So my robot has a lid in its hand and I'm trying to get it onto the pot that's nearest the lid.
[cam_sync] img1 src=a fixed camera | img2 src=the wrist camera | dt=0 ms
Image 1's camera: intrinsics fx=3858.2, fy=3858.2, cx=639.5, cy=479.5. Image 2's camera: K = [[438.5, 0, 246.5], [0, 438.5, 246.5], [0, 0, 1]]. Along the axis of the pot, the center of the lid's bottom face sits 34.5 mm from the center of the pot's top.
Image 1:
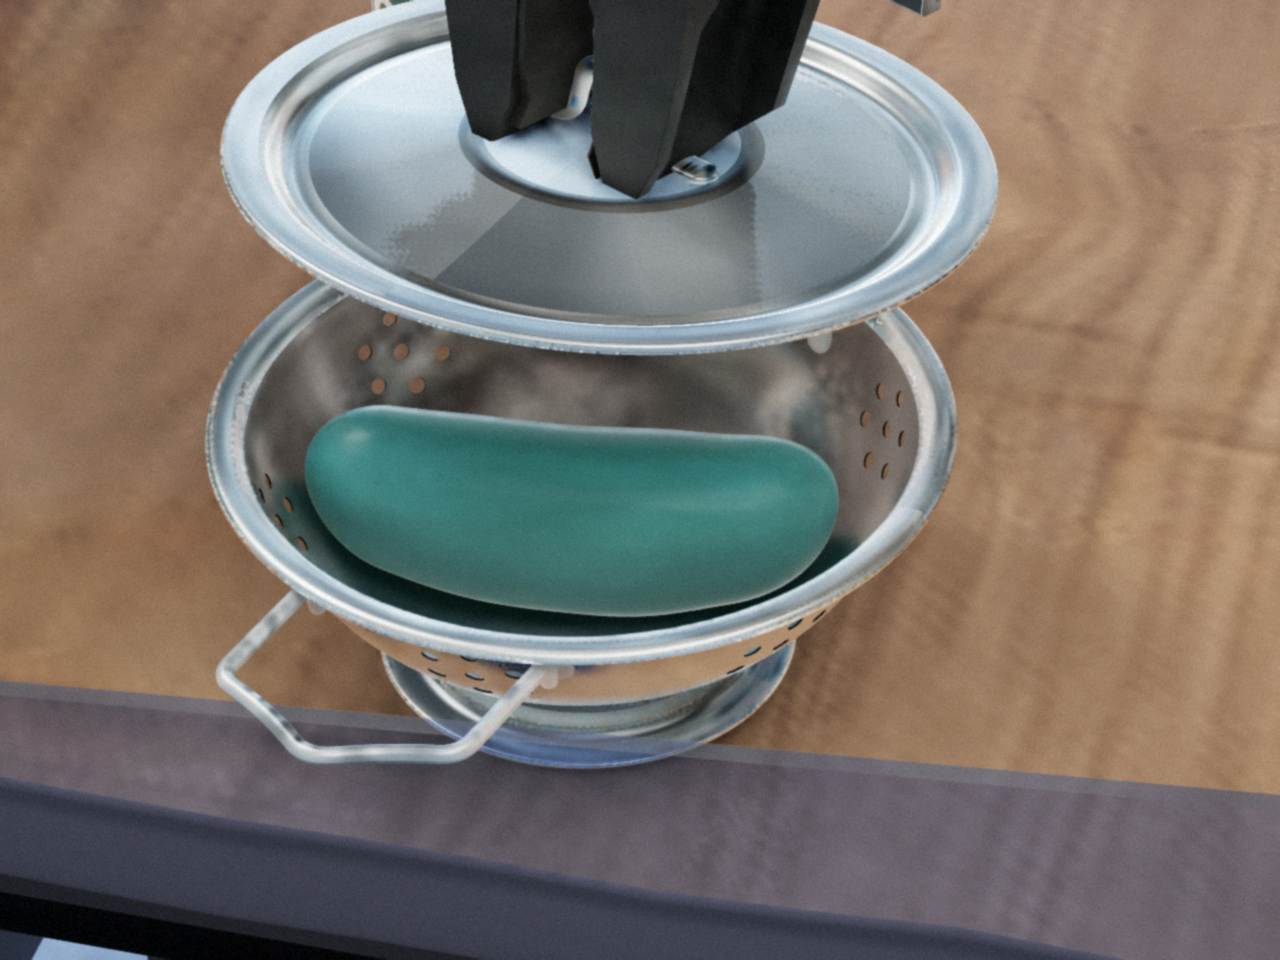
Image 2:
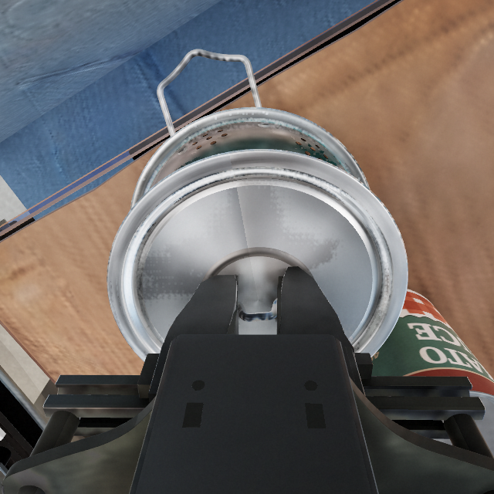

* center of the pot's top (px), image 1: [581, 412]
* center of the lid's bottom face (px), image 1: [610, 168]
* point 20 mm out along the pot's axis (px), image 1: [578, 290]
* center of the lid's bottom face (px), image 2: [257, 292]
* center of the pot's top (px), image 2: [252, 236]
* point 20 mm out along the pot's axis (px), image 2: [253, 255]
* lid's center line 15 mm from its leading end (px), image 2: [259, 319]
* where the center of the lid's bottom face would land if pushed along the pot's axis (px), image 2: [255, 254]
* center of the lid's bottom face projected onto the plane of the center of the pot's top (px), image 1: [615, 383]

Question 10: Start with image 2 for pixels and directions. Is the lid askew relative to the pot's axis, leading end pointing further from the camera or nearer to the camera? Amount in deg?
nearer, 7°

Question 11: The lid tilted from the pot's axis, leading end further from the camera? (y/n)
no

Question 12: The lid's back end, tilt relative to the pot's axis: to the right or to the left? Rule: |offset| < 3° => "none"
none

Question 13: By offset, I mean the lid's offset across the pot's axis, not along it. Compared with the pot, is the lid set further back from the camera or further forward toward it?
Further back

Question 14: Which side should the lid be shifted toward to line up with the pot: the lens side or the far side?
the lens side

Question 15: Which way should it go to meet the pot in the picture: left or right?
Left

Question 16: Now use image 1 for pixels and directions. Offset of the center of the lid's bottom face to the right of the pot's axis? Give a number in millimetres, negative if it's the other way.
4.6

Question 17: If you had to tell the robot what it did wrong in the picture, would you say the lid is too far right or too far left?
I'd say it's too far right.

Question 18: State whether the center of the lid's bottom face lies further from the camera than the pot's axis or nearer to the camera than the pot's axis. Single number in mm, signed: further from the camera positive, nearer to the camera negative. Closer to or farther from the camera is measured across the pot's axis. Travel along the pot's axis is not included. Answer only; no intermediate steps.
6.5

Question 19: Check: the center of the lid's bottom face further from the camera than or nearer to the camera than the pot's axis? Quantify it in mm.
further, 6.5 mm
